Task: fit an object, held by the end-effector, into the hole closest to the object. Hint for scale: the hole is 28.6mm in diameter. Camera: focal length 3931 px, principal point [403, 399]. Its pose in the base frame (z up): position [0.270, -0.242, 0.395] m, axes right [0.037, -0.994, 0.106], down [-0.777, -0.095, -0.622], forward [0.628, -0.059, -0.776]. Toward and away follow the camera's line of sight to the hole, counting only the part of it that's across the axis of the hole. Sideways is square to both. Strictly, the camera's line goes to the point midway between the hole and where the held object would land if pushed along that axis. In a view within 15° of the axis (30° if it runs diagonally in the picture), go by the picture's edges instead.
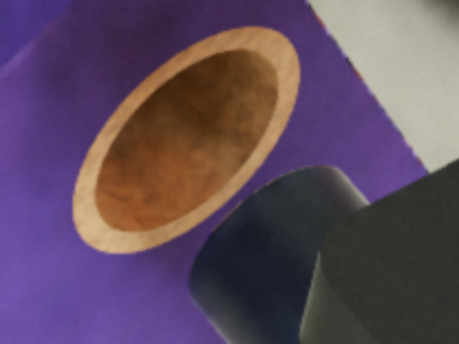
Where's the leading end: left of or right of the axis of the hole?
Left

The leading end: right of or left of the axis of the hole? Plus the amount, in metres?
Left, 0.0013 m

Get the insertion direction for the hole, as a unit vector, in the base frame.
[0.74, 0.67, 0.00]

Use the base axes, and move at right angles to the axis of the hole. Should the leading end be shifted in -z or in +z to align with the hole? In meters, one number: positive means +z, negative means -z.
-0.0017

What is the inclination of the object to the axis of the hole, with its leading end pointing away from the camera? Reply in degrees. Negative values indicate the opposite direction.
-3

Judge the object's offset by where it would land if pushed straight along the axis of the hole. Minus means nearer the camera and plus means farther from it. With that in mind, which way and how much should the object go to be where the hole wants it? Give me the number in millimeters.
+2.8 mm

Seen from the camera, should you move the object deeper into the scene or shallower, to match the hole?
Deeper

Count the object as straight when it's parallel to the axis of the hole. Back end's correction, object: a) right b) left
a

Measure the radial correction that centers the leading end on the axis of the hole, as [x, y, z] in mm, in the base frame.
[1.7, -1.9, -1.7]
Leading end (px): [266, 235]
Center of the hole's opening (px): [187, 141]
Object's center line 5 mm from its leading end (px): [290, 264]
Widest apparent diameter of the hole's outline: 232 px
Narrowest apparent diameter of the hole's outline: 117 px
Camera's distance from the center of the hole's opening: 48.9 cm
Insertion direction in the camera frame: [-0.64, -0.64, 0.43]
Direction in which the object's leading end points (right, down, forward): [-0.60, -0.70, 0.38]
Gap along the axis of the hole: 0.0186 m
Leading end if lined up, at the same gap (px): [281, 235]
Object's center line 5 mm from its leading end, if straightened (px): [292, 261]
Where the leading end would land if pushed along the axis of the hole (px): [172, 141]
